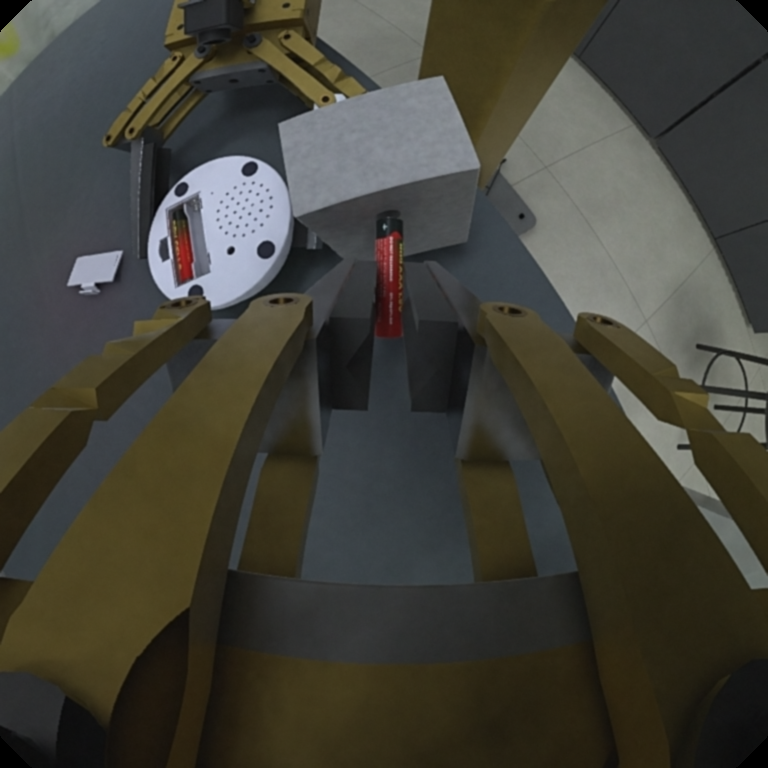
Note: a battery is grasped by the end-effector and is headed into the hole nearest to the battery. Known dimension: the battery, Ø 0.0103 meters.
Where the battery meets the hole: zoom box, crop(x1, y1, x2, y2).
crop(310, 170, 480, 340)
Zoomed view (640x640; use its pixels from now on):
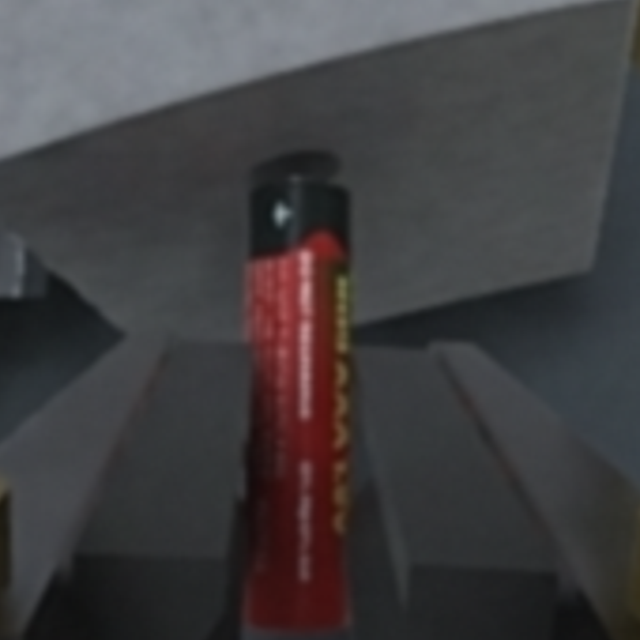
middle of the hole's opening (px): [290, 174]
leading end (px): [299, 180]
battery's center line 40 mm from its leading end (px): [296, 584]
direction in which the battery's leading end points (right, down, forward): [0.01, -0.97, -0.23]
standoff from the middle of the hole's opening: 4.3 mm
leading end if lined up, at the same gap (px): [300, 210]
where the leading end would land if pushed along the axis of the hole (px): [289, 142]
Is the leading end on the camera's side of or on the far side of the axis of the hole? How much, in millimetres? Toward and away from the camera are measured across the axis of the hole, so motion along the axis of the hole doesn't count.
camera's side, 8.1 mm
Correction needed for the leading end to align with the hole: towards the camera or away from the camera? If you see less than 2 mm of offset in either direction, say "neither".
away
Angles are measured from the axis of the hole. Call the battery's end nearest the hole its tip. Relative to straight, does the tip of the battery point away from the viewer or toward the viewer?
toward
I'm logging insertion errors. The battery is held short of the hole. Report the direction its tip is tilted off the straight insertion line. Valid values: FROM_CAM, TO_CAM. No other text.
TO_CAM
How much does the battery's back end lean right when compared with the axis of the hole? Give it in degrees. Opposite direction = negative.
-14
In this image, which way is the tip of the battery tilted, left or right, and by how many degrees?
Right, 14 degrees
